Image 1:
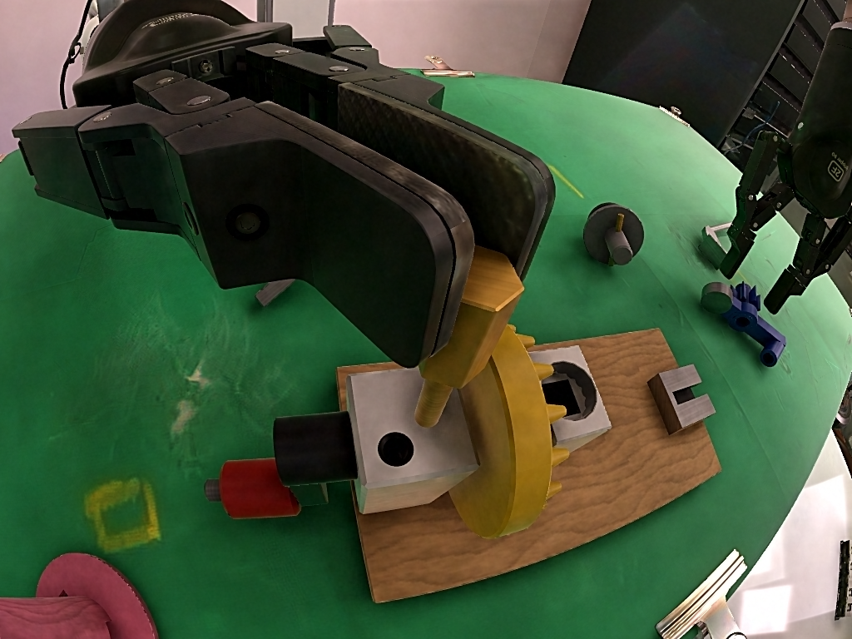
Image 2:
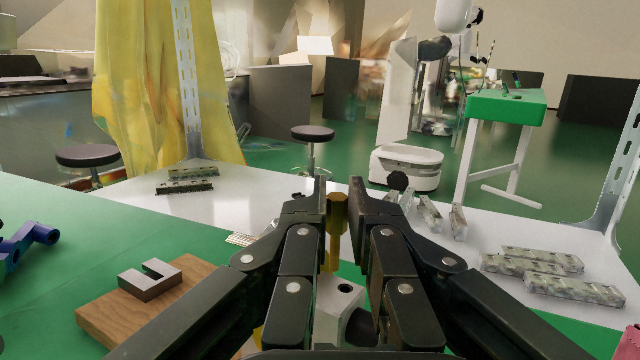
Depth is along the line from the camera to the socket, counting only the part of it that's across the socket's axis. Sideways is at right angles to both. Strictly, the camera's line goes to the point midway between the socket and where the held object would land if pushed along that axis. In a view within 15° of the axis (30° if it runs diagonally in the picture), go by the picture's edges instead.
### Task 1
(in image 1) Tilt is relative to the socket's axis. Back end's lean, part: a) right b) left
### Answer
b
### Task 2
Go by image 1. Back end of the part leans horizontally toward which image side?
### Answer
Left
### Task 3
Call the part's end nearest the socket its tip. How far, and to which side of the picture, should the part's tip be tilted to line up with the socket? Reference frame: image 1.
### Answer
3° to the left
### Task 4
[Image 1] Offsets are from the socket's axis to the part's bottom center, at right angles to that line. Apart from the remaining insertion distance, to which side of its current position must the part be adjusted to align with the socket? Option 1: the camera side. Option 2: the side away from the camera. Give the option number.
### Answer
1
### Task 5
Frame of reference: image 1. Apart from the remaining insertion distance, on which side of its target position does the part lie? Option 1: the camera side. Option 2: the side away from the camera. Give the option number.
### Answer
2
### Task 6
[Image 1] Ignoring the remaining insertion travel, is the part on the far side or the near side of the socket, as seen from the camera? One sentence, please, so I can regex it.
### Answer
It is on the far side.
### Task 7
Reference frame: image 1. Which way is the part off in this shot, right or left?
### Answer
It's off to the right.
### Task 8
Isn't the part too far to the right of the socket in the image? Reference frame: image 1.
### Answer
Yes
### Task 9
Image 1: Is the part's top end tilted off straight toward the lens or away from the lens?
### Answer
Away from the lens, 3 degrees.
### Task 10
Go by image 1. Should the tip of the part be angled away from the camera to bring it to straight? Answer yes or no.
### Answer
yes
